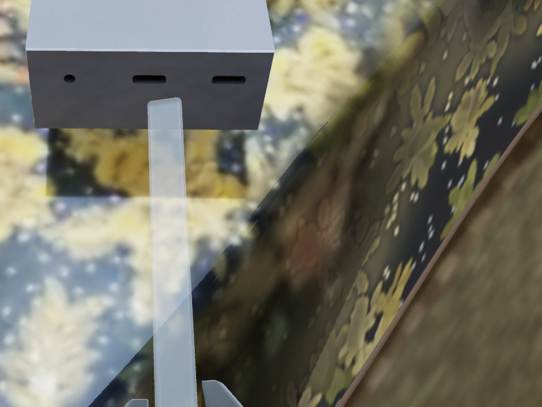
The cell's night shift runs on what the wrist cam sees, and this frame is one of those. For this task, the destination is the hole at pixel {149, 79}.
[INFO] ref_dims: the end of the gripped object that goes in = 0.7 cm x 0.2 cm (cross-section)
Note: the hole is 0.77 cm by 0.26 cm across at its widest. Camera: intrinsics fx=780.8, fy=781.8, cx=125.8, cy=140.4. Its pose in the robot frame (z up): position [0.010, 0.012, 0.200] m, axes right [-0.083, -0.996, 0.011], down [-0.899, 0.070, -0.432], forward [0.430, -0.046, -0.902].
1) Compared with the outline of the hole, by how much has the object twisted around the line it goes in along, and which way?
Anticlockwise, 14°.

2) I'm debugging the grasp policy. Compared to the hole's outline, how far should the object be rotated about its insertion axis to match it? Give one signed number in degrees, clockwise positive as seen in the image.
14°

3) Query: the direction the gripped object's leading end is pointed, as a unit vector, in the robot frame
[0.99, -0.08, -0.11]

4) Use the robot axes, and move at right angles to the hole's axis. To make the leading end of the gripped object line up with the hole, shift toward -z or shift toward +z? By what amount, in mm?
8 mm -z

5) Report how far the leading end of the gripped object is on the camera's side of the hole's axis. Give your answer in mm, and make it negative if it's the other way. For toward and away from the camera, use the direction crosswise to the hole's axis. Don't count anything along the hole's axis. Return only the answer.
8

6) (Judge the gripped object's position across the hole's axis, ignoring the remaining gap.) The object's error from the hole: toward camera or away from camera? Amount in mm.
Toward camera, 8 mm.

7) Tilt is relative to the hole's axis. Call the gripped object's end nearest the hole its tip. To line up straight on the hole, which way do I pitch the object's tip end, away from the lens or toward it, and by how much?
Away from the lens, 8°

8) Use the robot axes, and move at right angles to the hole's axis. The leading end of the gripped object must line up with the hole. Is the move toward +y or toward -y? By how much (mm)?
3 mm +y

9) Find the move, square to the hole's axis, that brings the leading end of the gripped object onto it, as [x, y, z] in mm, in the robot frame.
[-1.9, 2.7, -8.0]
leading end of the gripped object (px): (164, 100)
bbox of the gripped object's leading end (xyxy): [147, 95, 181, 104]
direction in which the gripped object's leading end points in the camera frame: [-0.01, -0.85, 0.53]
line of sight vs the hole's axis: 45°
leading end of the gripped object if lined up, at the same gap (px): (150, 127)
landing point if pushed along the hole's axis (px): (162, 52)
